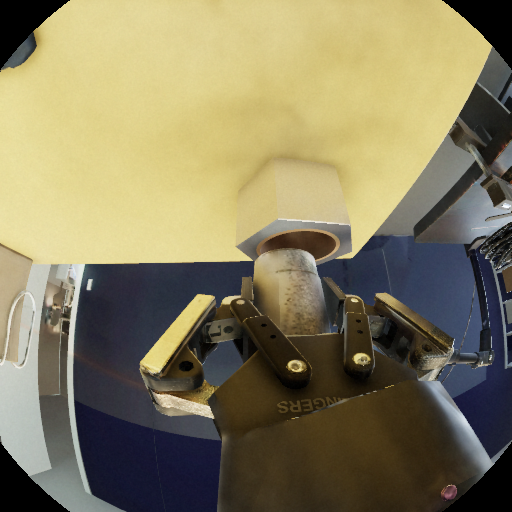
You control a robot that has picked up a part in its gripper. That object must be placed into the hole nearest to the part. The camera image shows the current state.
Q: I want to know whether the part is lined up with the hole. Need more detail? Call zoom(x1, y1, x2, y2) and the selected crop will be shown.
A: zoom(190, 180, 360, 350)
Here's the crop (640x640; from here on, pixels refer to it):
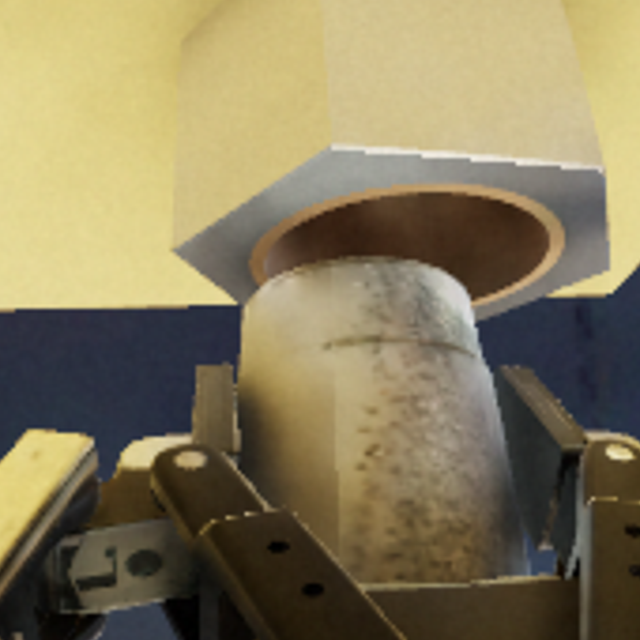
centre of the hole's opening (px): (408, 262)
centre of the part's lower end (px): (355, 305)
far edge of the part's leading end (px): (361, 345)
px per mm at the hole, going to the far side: 1.9
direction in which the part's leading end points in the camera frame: [-0.01, -0.91, 0.42]
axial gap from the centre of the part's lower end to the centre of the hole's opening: 6.4 mm
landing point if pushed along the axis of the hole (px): (354, 278)
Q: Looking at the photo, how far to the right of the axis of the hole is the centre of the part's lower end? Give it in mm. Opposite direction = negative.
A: -11.8
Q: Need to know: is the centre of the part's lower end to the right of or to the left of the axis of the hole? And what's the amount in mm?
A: left, 11.8 mm
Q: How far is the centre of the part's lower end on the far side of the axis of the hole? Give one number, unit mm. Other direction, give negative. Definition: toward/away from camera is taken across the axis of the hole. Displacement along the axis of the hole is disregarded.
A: 6.2
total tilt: 3°
